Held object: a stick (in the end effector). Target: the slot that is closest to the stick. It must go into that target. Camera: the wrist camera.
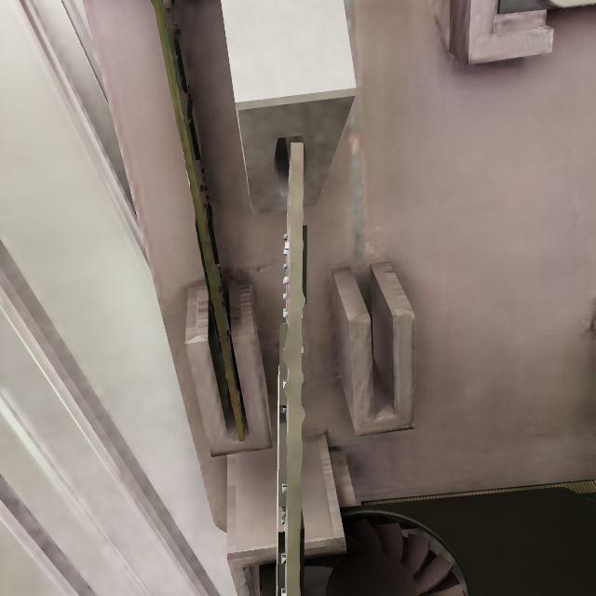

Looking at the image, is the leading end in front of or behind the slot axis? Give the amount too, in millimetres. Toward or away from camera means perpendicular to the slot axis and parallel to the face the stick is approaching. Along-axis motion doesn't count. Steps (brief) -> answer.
Leading end at (293, 173), slot at (290, 171)
Gap along the axis ≈ 3.0 mm
Pushed straight in, it lands at (290, 150)
Its miss has a component of 20.0 px toward the viewer
Scale that way ≈ 1.95 px/mm
Offset = 20.0 / 1.95 = 10.3 mm
Final answer: In front, 10.3 mm
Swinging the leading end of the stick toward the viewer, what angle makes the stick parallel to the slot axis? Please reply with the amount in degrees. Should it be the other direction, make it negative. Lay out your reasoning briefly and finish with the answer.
If it were straight, the stick would be seen about 76° from end-on
It's seen about 78° from end-on
Its back end leans 78 - 76 = 2° away from the viewer, so its leading end points toward the viewer
Final answer: -2
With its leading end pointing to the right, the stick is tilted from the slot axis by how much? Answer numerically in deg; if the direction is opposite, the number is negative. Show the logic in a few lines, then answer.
Leading end at (293, 173)
50 mm back along its center line: (289, 574)
If it were straight, that would be at (350, 575)
The difference has a component of 60.7 px to the left
At about 8.12 px/mm, that's 60.7 / 8.12 = 7.5 mm
Its back end leans asin(7.5 / 50) = 9° that way, so its leading end points to the right
Final answer: 9
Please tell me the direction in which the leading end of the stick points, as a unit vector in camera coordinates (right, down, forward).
[0.01, -1.00, 0.02]
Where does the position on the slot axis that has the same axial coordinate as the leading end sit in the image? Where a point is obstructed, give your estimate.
(293, 191)
